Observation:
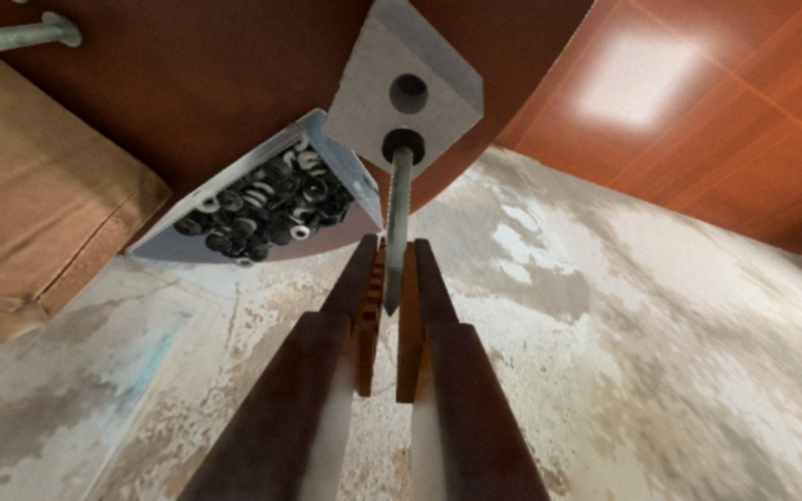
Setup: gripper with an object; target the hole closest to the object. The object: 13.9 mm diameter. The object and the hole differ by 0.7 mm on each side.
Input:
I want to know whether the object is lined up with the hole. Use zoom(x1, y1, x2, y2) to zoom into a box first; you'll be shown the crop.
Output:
zoom(210, 0, 540, 330)
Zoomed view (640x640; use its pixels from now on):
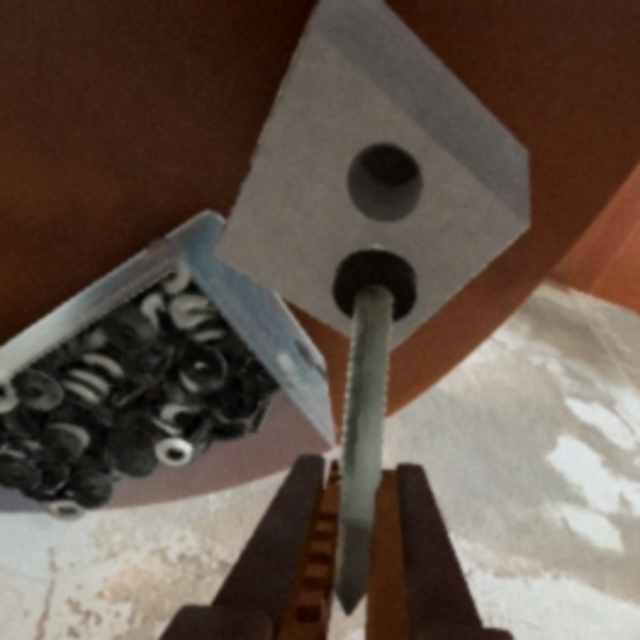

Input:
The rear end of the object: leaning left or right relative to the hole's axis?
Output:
Right

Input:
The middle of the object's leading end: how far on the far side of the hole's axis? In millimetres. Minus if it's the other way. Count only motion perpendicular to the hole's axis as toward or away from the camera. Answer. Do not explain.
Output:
-3.0

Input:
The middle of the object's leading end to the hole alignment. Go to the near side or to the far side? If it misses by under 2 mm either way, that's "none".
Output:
Far side

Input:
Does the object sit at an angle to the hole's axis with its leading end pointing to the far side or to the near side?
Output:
Near side

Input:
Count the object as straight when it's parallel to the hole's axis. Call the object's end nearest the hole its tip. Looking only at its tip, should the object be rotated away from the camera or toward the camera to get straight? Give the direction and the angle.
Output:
Away from the camera, 6.6°
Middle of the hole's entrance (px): [384, 185]
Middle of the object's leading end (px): [377, 265]
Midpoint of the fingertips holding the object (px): [357, 506]
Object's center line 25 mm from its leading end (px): [366, 394]
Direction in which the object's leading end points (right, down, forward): [0.07, -0.94, 0.34]
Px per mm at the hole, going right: 5.0
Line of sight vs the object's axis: 44.5°
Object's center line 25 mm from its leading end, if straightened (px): [353, 380]
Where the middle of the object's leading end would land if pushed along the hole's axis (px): [395, 172]
